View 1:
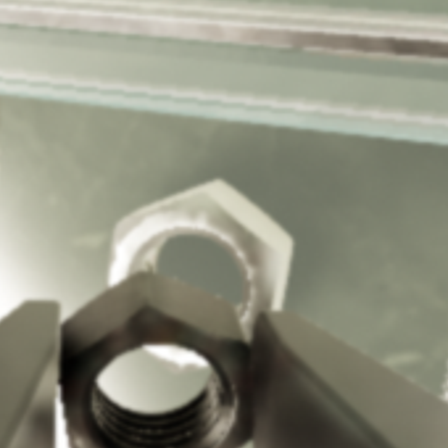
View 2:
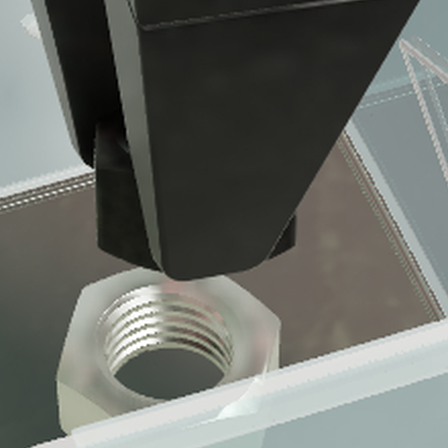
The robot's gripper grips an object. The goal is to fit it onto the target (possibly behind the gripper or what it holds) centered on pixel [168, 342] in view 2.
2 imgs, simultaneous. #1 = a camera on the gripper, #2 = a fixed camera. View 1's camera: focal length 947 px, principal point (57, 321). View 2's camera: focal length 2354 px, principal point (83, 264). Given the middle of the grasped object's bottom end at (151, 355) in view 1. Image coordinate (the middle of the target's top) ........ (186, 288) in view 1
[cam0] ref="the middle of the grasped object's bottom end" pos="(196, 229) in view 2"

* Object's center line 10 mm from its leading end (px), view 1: (156, 399)
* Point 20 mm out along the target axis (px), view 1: (143, 333)
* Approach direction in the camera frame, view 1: [0.37, -0.29, 0.88]
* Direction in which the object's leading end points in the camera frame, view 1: [0.02, -0.45, 0.89]
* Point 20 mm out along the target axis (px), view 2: (166, 227)
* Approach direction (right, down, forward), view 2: [0.04, 0.62, 0.78]
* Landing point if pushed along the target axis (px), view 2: (196, 329)
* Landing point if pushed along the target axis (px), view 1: (187, 313)

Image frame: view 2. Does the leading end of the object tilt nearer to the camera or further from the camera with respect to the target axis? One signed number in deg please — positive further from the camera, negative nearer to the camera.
-22

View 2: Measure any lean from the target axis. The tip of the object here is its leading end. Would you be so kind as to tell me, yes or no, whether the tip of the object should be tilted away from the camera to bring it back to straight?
Yes

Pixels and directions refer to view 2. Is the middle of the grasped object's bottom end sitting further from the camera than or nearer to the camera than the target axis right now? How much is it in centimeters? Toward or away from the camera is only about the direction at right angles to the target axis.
Further, 0.2 cm

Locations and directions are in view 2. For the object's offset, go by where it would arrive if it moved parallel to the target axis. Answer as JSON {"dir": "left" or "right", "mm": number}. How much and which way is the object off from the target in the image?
{"dir": "right", "mm": 3}

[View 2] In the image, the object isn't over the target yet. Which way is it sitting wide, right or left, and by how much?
Right, 3 mm

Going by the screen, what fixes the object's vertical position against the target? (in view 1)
Bring it higher

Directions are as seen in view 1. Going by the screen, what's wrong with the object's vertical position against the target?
It's low
